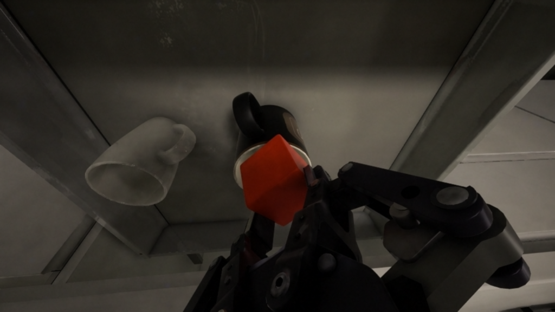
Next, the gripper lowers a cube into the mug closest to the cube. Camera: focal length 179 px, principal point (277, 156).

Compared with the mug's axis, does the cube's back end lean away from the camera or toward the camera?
toward
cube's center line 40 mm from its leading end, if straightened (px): (277, 196)

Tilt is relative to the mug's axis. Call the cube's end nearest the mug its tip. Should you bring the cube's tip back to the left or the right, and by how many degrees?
The right, 10.6°
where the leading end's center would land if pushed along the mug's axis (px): (273, 155)
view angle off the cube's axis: 41.9 degrees
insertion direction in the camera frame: [-0.09, -0.65, 0.75]
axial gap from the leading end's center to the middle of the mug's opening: 12.7 mm

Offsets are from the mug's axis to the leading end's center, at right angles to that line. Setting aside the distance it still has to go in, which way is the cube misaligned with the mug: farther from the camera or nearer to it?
Nearer

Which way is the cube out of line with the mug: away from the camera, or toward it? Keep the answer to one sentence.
It is out of line toward the camera.
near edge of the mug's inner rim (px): (270, 144)

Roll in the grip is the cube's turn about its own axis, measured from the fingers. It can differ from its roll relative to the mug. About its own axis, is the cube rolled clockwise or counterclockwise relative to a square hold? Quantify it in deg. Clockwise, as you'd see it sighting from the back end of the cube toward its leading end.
clockwise, 1.3 degrees
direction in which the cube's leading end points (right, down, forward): [-0.27, -0.59, 0.76]
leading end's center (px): (274, 163)
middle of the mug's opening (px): (273, 173)
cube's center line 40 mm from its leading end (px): (286, 193)
